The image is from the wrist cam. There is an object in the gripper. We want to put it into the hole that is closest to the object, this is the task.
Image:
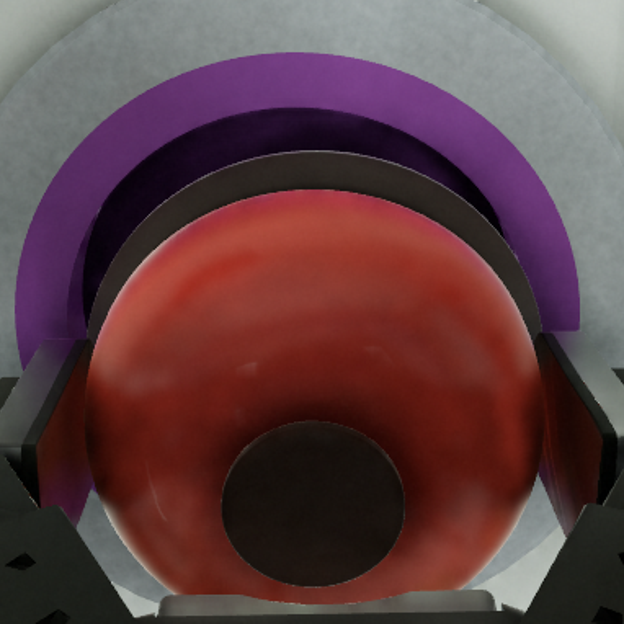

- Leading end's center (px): (314, 364)
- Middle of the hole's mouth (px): (296, 330)
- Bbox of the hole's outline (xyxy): [67, 107, 526, 529]
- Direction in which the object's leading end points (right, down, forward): [0.00, -0.32, 0.95]
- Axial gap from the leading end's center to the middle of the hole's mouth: 3.2 mm
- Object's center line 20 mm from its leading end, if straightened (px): (316, 421)
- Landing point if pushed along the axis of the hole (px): (314, 356)
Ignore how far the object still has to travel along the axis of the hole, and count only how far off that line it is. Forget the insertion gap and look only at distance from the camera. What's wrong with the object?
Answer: Too far from the camera.
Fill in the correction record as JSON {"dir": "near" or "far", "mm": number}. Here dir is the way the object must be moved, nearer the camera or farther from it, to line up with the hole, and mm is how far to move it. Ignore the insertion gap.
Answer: {"dir": "near", "mm": 4.5}
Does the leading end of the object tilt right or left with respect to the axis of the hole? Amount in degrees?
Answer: 0.5° left
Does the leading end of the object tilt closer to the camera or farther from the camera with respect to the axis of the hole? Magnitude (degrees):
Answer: 0.1° farther
